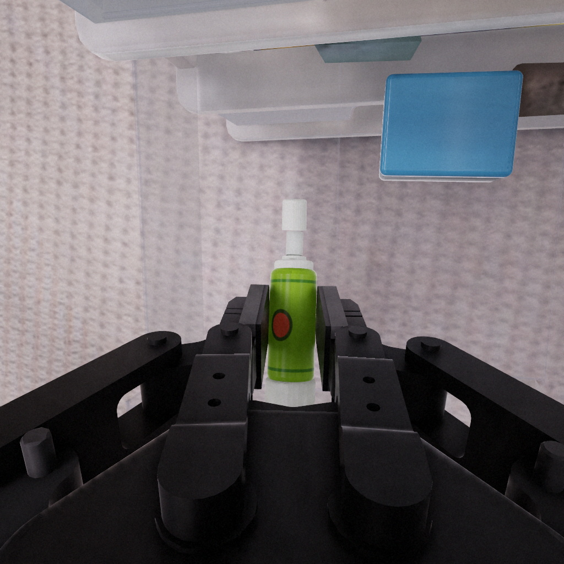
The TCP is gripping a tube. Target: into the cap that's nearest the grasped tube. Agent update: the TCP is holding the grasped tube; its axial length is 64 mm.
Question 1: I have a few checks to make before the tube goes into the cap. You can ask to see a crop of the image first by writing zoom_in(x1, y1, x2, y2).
zoom_in(240, 200, 340, 300)
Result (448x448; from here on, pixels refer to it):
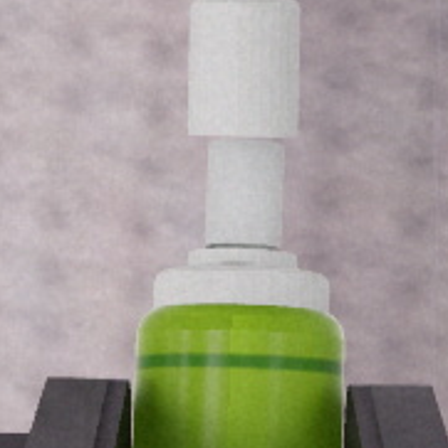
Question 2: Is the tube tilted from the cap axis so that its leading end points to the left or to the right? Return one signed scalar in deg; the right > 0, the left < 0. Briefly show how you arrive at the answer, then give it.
Leading end at [246, 145]
20 mm back along its center line: [239, 379]
If it were straight, that would be at [242, 377]
The difference has a component of 2.8 px to the left
At about 11.73 px/mm, that's 2.8 / 11.73 = 0.2 mm
Its back end leans asin(0.2 / 20) = 1° that way, so its leading end points to the right
Answer: 1
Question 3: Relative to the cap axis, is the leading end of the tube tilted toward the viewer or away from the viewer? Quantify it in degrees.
away, 11°
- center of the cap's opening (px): [242, 134]
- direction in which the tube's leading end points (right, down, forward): [0.03, -1.00, 0.06]
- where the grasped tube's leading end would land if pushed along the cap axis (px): [246, 134]
